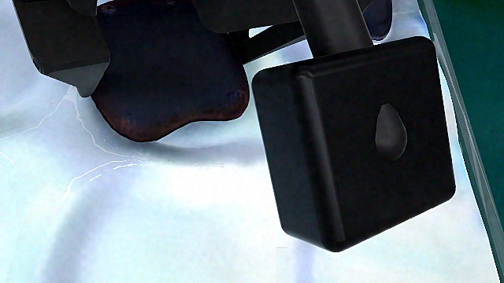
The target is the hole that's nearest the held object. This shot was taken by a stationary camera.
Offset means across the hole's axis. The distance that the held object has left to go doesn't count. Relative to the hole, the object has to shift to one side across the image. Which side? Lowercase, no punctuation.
right
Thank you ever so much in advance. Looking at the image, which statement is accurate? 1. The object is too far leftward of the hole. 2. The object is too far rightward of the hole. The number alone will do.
1
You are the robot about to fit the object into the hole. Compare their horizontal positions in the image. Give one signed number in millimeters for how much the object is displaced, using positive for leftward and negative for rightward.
+4.3 mm
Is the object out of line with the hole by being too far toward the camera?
Yes
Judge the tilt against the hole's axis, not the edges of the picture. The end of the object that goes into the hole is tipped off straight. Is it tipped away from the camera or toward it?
away
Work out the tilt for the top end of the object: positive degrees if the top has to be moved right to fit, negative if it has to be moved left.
-10°
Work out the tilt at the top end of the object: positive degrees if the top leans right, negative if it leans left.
+10°
